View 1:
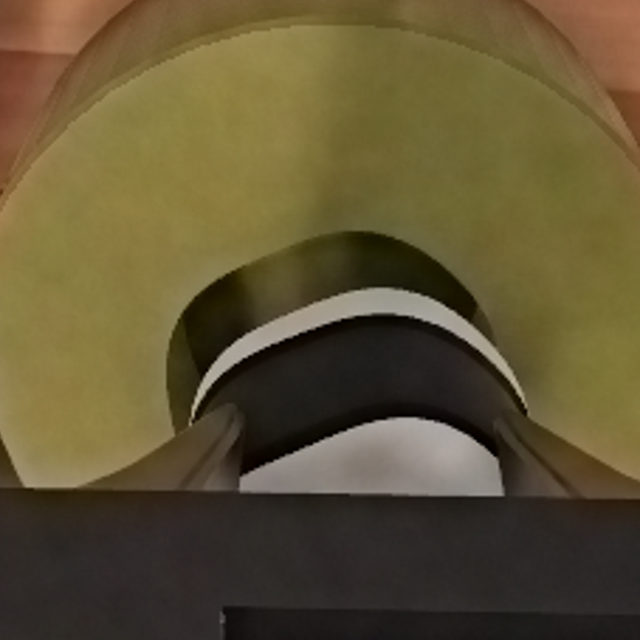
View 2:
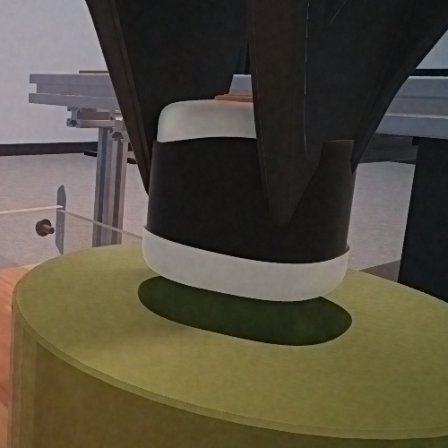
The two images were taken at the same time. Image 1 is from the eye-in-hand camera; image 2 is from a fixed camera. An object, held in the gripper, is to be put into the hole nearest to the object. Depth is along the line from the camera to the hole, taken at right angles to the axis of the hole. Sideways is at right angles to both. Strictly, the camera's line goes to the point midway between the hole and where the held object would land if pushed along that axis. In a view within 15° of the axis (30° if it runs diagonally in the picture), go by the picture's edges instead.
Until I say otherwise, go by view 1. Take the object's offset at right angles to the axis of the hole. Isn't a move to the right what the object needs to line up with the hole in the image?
No

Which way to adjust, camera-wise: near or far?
Near.

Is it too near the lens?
No

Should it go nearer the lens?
Yes
